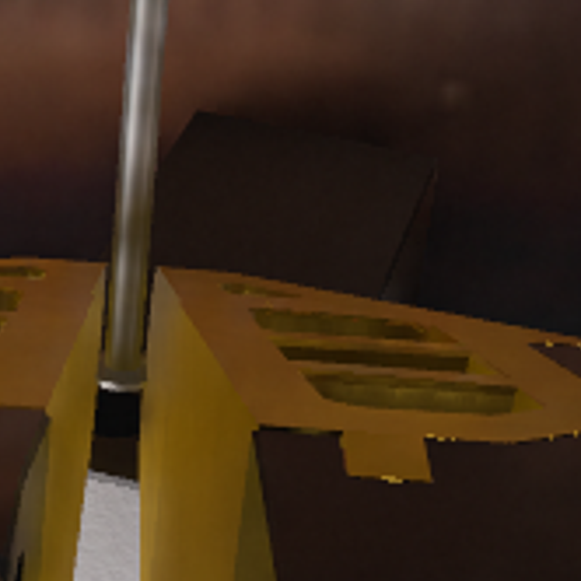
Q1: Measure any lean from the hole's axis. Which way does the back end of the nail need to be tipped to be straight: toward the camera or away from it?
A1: The back end needs to be tipped toward the camera.

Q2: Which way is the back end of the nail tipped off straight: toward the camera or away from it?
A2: The back end is tipped away from the camera.

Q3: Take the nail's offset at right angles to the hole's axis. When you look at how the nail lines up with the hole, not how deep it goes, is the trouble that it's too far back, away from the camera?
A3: No

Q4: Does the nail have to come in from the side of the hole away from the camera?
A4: No

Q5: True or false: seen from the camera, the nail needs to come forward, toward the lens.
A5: False
